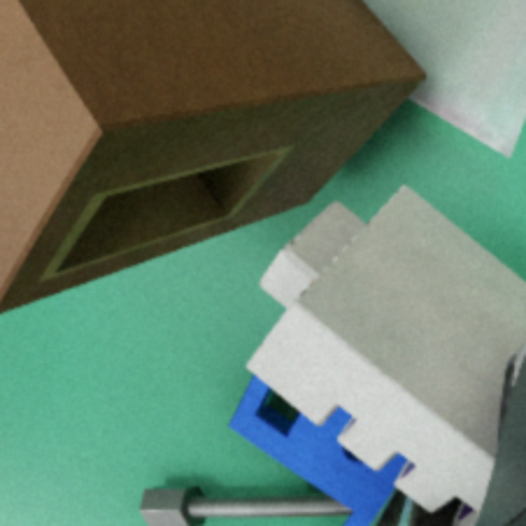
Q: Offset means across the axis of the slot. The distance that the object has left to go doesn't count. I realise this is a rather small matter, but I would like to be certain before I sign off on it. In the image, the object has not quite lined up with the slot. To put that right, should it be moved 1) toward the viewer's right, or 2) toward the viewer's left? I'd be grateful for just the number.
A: 2
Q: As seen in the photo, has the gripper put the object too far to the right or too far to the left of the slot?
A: It has put it too far to the right.
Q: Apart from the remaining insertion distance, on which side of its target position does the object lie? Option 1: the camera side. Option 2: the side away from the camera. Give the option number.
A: 1
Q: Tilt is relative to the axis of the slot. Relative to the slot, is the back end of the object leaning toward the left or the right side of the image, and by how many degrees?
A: Toward the right side, 12.7 degrees
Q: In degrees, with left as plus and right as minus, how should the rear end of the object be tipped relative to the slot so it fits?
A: +12.7°
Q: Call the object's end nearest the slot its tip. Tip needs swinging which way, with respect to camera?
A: Away from the camera.
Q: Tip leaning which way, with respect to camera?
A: Toward the camera.
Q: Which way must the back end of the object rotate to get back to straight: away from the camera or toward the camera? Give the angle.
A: Toward the camera, 4.4°
